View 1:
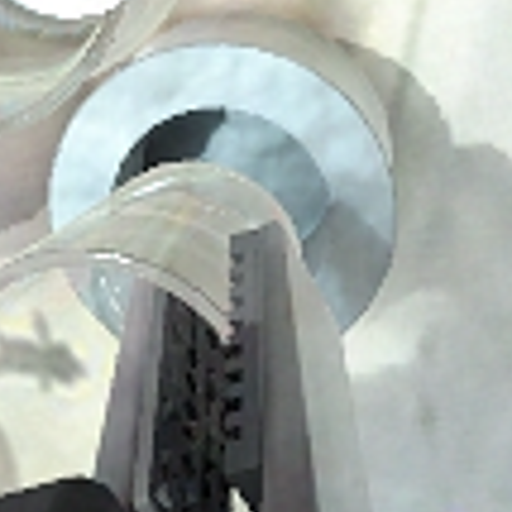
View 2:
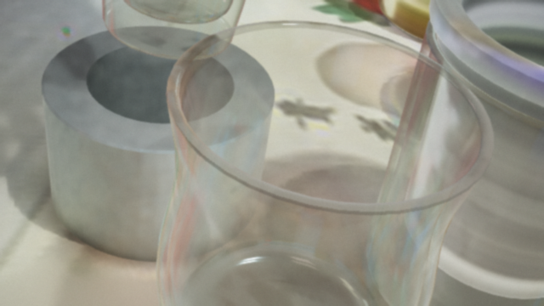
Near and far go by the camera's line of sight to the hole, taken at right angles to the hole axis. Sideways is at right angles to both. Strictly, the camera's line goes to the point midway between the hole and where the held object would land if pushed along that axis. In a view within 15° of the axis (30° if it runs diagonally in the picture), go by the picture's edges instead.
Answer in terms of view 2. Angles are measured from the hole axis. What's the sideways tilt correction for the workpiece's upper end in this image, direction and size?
Left, 6°
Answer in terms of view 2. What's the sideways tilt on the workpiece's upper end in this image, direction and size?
Right, 6°
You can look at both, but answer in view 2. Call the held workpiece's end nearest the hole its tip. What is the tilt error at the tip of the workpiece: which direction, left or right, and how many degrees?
Left, 6°
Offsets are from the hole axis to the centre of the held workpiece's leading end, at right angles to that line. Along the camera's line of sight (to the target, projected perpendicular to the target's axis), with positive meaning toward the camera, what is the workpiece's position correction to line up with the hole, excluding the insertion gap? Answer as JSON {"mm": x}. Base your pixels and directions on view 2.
{"mm": 2.0}
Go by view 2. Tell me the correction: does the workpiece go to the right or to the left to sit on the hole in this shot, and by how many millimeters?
To the left, 1.3 millimeters
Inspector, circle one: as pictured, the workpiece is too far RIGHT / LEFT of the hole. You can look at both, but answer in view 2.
Right
